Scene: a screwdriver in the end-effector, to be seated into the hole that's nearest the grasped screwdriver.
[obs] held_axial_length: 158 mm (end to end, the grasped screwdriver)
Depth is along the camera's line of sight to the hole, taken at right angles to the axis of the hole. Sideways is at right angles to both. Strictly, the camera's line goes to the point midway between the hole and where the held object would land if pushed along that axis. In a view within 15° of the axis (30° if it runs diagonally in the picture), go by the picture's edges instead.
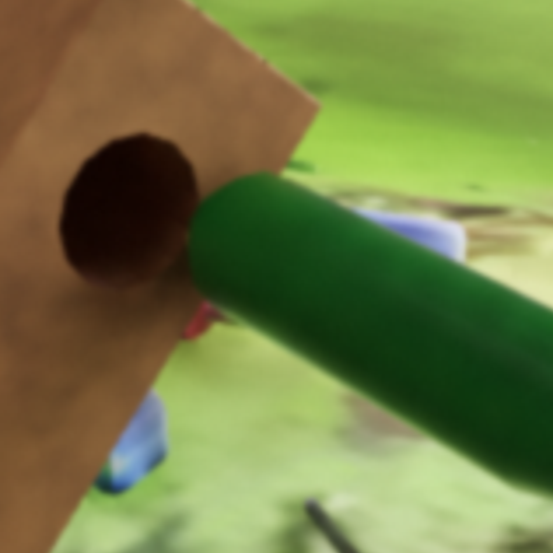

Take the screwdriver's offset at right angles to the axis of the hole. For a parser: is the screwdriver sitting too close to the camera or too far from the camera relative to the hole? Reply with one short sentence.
It is too far from the camera.
